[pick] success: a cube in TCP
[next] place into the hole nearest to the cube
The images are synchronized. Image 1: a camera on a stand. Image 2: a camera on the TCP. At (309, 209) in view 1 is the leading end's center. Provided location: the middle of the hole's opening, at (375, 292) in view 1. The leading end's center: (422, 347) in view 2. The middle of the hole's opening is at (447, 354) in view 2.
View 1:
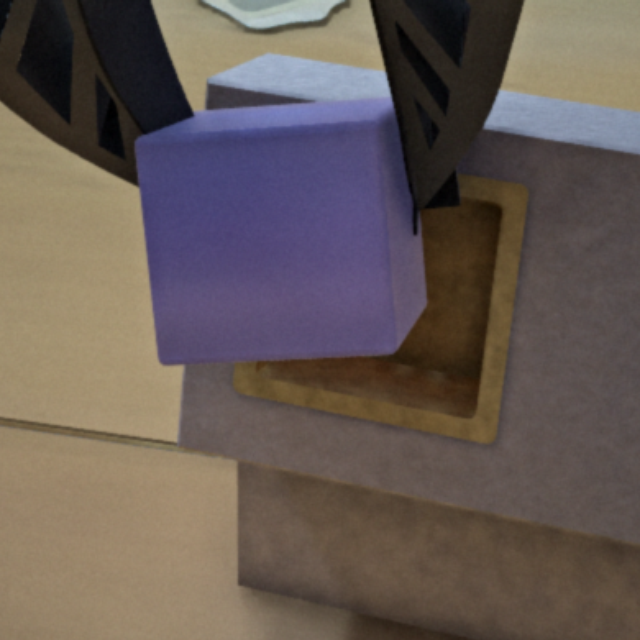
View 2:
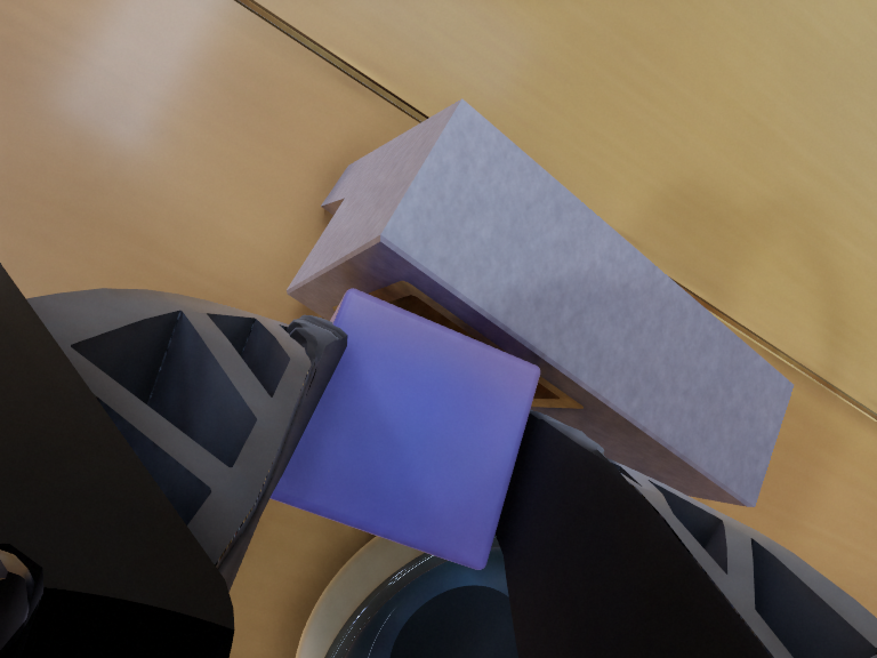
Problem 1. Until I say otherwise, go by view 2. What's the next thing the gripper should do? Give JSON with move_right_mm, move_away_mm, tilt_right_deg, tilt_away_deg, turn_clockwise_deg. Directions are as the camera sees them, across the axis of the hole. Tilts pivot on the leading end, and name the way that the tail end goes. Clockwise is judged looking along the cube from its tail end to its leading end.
{"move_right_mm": 4.3, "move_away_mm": 13.5, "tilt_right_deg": -9, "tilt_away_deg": 1, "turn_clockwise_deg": 12}

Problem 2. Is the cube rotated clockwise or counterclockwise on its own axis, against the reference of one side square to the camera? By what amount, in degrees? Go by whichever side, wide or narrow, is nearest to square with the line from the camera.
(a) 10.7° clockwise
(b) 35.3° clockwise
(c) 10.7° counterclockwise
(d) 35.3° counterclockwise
a
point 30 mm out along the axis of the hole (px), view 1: (303, 351)
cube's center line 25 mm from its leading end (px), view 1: (270, 241)
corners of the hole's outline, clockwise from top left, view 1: (274, 164), (503, 203), (475, 420), (255, 376)
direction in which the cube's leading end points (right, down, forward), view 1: [0.18, -0.24, 0.96]
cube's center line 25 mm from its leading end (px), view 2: (367, 503)
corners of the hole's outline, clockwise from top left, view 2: (348, 315), (412, 294), (562, 399), (473, 397)
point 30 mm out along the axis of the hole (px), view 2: (367, 508)
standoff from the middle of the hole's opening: 5 mm
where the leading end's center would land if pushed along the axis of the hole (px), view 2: (436, 321)
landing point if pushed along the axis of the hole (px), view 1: (320, 201)

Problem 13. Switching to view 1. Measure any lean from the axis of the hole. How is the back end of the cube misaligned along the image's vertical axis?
Tilted up

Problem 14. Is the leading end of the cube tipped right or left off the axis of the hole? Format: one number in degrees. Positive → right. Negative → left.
-7.9
